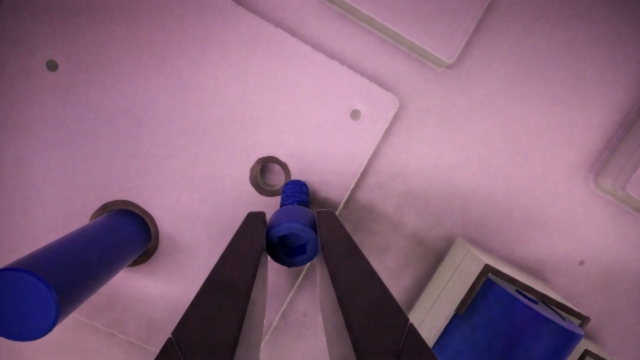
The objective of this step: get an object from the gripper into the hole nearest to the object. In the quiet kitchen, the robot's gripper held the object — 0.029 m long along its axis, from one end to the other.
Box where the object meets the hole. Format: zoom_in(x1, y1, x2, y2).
zoom_in(240, 120, 370, 250)
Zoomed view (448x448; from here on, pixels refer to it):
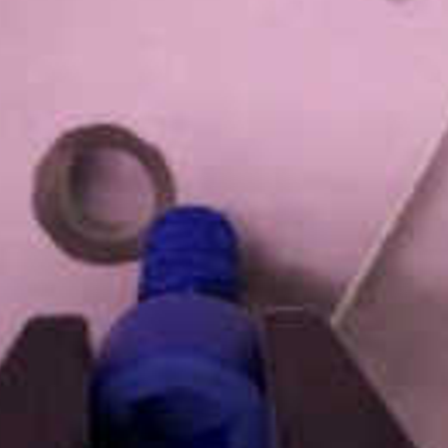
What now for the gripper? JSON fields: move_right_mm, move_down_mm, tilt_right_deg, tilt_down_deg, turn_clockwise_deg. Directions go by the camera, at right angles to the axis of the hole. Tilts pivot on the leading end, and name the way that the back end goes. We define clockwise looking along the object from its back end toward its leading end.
{"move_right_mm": -7.8, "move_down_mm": -4.0, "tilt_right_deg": 1, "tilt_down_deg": -14, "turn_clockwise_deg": 0}
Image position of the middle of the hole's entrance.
(104, 196)
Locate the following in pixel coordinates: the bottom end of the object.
(192, 244)
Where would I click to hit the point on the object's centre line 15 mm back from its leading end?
(183, 331)
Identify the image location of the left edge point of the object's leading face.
(144, 244)
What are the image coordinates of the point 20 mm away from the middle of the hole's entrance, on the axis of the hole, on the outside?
(75, 246)
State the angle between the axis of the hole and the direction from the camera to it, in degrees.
12.1
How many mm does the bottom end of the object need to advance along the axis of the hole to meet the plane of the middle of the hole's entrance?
Can't tell exactly when looking along the axis: about 0 to 7 mm. A look from the side would help.
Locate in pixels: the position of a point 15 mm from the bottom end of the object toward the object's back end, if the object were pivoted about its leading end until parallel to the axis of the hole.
(185, 287)
